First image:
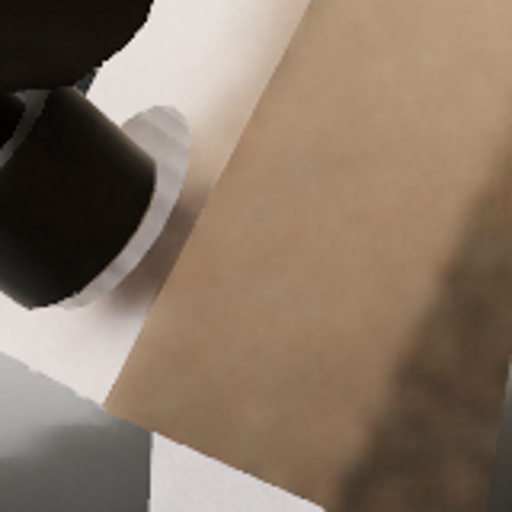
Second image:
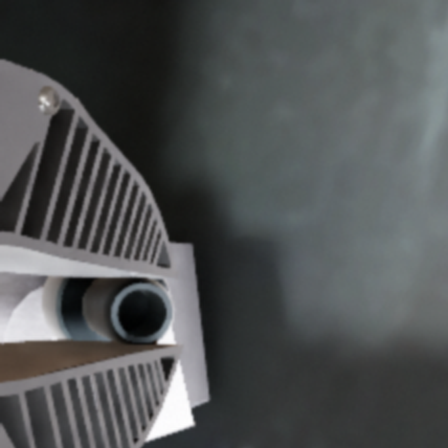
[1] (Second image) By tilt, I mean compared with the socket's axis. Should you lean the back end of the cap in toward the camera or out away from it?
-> away
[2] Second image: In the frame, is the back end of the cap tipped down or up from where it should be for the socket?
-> down
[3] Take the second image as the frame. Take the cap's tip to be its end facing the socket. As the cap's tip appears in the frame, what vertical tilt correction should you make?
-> Tip tilted down
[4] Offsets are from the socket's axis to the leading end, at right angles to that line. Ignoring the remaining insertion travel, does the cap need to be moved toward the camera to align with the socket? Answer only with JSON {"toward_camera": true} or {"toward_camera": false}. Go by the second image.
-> {"toward_camera": true}
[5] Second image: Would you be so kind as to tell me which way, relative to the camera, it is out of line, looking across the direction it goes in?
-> Away from the camera
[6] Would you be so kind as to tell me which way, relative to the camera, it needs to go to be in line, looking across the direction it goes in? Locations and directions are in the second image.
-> Toward the camera
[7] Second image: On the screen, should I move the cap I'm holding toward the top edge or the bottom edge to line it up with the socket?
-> bottom
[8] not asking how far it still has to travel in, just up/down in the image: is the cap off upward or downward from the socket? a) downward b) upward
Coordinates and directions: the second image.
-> b
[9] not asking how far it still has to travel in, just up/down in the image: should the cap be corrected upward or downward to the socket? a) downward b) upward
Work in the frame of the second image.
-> a
